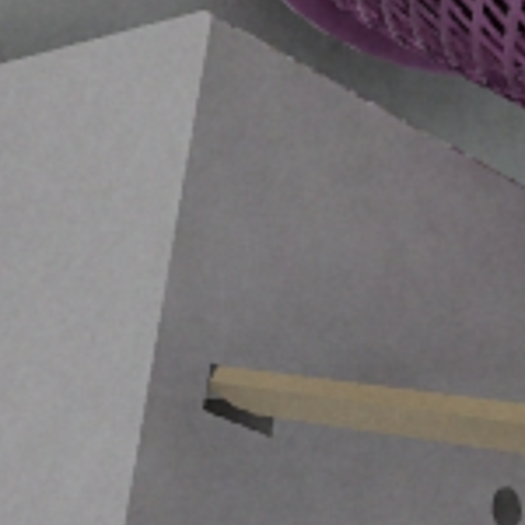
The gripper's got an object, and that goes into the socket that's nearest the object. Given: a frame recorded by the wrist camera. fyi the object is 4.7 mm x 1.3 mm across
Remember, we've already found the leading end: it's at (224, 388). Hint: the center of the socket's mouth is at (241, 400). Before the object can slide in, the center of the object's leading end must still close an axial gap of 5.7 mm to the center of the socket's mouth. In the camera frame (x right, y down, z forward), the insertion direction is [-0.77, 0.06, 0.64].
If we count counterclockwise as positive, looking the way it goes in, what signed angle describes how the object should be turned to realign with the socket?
13°
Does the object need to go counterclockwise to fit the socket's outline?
Yes
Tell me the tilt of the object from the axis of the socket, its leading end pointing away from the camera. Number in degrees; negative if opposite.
+10
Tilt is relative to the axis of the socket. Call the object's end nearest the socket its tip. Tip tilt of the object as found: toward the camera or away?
As found, the tip is tilted 10° away from the camera.
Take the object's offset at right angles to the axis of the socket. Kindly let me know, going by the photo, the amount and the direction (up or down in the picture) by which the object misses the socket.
Up, 1.0 mm
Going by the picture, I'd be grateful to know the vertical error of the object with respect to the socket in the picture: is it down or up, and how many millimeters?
Up, 1.0 mm
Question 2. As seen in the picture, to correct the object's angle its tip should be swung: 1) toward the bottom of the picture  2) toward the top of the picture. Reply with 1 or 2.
1
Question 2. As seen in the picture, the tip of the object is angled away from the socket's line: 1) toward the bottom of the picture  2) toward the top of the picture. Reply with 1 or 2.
2
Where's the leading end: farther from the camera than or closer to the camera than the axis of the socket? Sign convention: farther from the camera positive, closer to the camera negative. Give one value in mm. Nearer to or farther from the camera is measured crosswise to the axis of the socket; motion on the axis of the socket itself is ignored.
-6.9
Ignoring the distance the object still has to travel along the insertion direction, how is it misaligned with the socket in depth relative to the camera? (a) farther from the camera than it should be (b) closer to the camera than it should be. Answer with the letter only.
b
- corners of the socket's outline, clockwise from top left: (210, 362), (278, 390), (271, 437), (202, 409)
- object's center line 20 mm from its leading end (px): (395, 411)
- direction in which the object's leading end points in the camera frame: [-0.66, -0.11, 0.74]
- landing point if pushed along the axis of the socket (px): (171, 395)
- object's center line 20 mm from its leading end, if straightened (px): (429, 362)
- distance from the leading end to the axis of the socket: 7.0 mm
